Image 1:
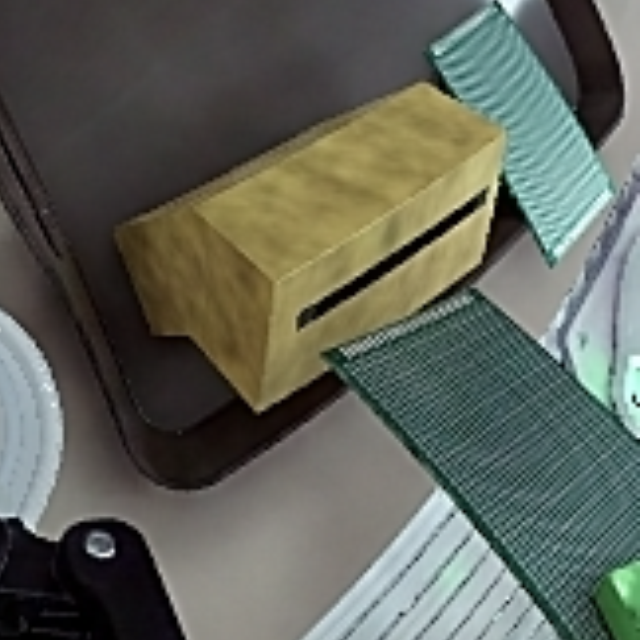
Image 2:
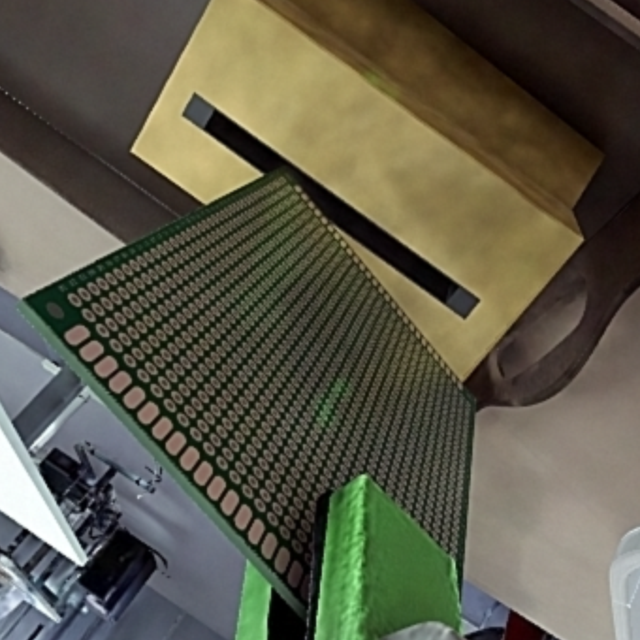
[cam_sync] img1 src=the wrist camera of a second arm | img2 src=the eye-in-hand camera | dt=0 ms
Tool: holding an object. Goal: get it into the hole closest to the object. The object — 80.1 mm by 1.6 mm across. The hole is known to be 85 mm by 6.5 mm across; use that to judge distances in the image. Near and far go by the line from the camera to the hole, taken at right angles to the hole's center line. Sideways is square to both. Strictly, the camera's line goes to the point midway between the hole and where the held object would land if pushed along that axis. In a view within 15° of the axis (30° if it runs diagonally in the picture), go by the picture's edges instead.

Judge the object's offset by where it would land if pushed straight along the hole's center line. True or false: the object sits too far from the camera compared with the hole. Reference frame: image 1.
False
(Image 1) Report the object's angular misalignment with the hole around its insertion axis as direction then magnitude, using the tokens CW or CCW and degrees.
CW 15.2
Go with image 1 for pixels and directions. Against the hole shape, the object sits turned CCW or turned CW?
CW
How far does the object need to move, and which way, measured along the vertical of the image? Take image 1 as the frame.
15 mm toward the top
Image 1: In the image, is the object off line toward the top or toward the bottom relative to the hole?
Toward the bottom
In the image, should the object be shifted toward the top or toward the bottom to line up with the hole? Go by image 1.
Toward the top
